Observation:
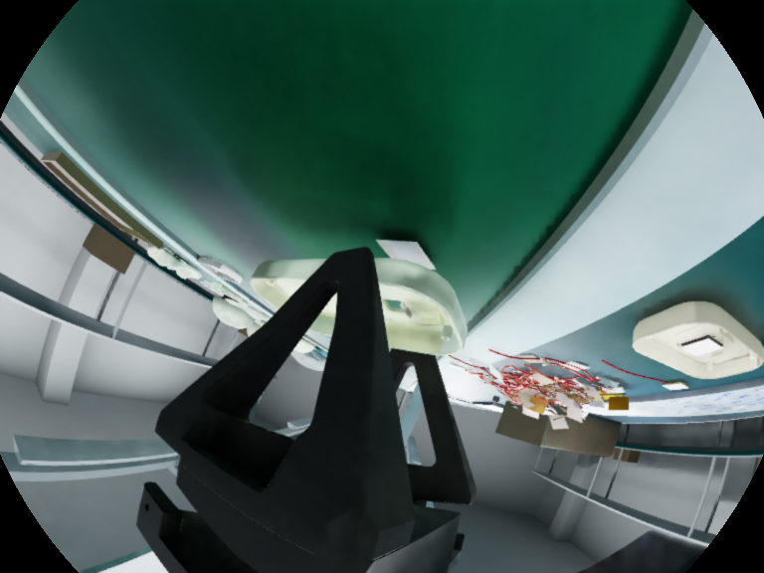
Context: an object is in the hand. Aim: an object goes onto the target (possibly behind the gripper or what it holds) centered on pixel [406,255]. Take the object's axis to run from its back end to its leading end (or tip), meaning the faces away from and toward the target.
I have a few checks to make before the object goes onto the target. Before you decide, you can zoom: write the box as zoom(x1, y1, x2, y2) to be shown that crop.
zoom(220, 140, 500, 420)
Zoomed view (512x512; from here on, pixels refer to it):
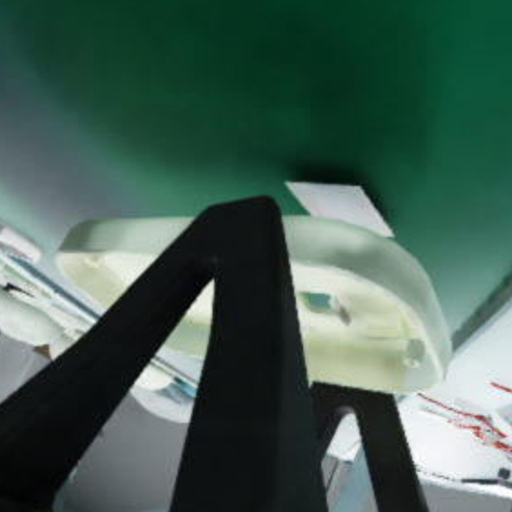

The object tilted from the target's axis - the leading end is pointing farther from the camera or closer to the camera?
farther

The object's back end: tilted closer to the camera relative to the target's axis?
yes

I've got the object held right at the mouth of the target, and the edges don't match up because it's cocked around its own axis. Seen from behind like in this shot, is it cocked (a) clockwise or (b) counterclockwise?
a

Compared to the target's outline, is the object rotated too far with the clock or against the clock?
with

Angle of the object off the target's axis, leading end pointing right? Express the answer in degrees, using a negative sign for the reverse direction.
-1

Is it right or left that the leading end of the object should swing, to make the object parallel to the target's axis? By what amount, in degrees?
right, 1°

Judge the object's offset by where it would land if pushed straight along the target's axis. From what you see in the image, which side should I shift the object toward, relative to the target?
The right

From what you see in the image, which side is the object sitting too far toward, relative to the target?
The left
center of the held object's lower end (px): [242, 283]
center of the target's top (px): [339, 210]
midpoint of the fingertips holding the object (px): [309, 292]
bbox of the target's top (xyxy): [283, 182, 393, 237]
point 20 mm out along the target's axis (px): [312, 279]
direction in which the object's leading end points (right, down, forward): [0.33, -0.83, 0.46]

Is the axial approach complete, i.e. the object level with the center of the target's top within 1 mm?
no
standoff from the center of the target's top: 28.3 mm
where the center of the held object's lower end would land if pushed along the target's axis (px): [286, 184]
